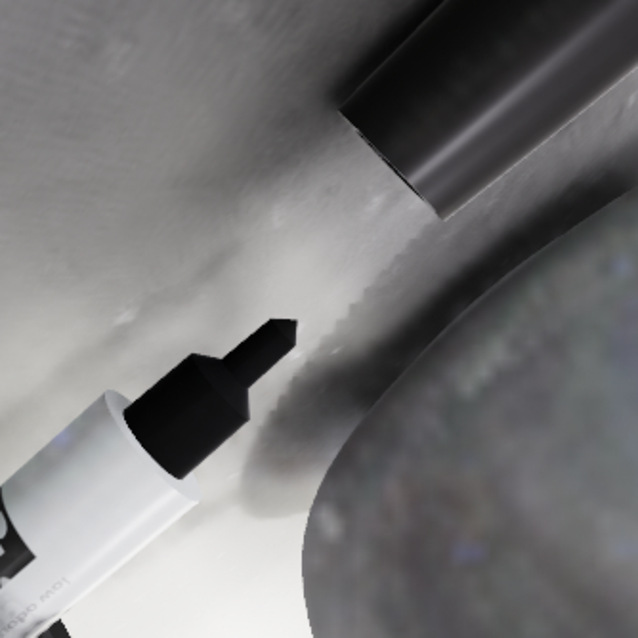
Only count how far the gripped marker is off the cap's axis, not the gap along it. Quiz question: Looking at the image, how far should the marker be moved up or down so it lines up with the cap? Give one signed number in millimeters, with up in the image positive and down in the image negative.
+6 mm
